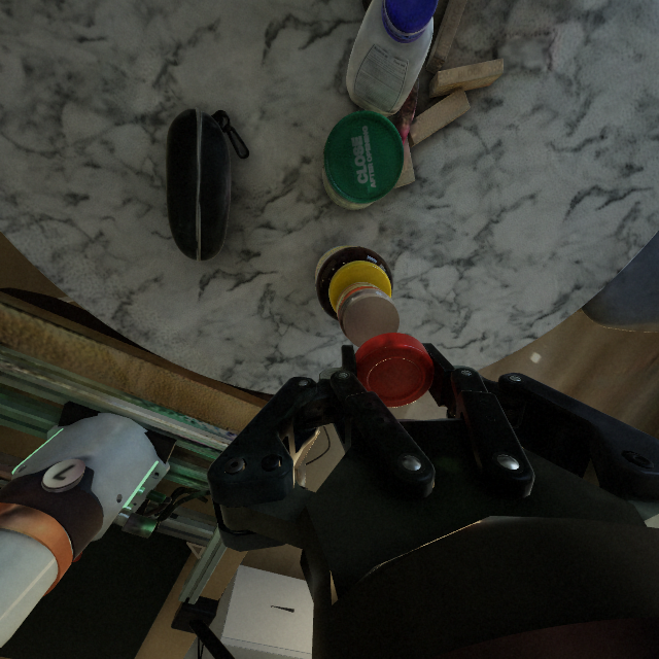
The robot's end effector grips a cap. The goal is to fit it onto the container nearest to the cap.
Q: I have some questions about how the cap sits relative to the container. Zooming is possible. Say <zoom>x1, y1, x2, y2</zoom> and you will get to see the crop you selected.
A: <zoom>260, 260, 450, 450</zoom>
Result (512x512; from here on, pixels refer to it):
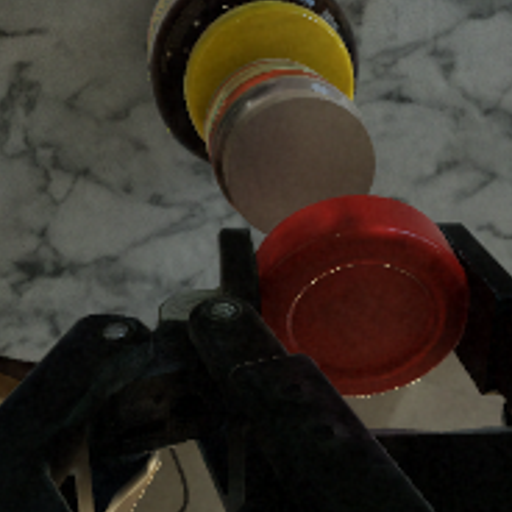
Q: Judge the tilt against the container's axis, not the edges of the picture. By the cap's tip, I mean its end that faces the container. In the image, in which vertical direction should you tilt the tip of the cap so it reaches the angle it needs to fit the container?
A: Down
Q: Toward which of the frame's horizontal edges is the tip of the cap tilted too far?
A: Toward the top edge
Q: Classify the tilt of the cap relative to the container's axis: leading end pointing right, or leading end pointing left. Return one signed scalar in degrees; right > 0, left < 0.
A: 4
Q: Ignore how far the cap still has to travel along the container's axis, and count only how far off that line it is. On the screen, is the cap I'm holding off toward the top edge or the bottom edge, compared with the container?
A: bottom
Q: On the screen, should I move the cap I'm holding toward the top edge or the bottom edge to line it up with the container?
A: top
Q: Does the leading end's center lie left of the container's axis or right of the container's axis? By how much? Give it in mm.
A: right, 2.7 mm
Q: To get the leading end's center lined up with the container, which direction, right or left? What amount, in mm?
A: left, 2.7 mm
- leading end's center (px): [349, 280]
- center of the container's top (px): [301, 170]
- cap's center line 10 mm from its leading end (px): [357, 310]
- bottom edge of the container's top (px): [297, 241]
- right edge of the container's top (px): [376, 169]
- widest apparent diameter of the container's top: 153 px
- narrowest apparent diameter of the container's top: 140 px
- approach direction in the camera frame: [-0.05, -0.30, 0.95]
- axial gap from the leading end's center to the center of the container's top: 40.0 mm
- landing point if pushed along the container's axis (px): [309, 216]
